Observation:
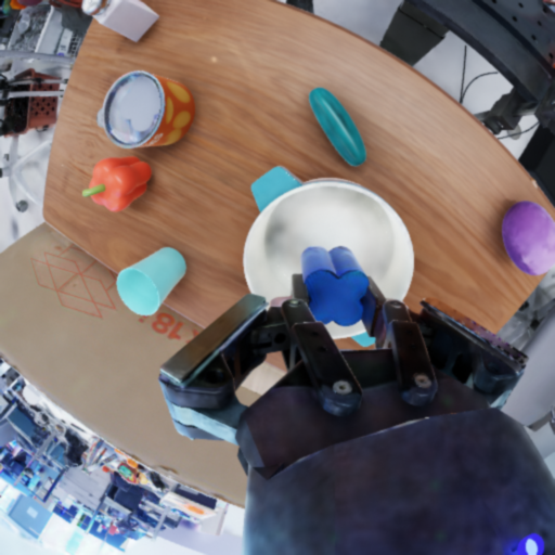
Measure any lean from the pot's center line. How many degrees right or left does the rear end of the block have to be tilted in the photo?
8° left.
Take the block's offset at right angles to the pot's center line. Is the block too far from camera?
No
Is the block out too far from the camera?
No
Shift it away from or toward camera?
Away
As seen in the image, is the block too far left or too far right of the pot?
Too far left
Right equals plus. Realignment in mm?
1.4 mm
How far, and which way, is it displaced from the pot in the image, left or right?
1.4 mm left
